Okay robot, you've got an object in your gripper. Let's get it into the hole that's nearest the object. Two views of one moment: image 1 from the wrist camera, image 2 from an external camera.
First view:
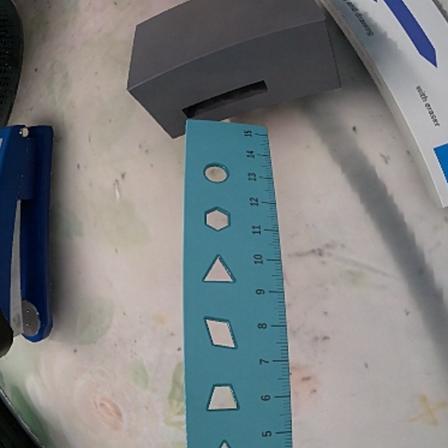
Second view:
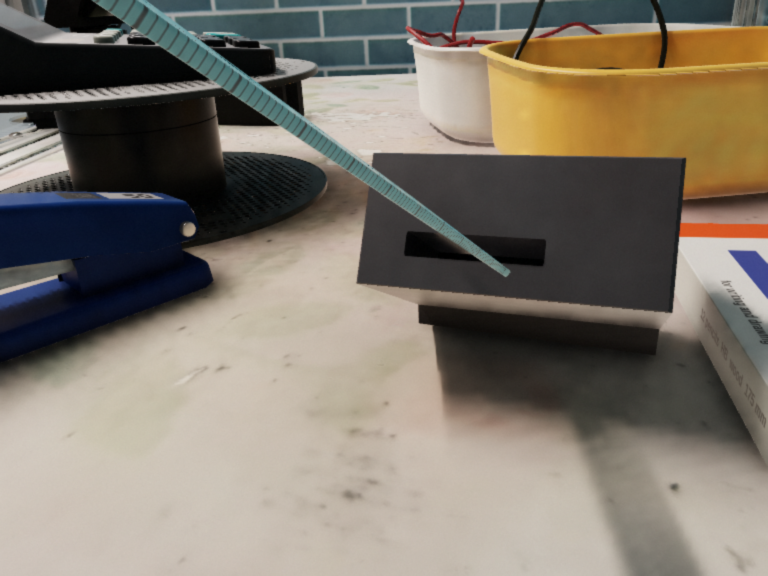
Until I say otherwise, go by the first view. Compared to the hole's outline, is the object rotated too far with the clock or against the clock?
with

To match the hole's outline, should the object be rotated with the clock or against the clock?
against

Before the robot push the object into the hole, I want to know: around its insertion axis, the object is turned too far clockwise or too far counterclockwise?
Too far clockwise

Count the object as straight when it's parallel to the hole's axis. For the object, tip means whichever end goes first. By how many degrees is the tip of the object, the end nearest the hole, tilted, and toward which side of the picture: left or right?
4° to the right

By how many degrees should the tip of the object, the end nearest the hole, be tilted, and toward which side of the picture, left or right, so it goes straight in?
4° to the left
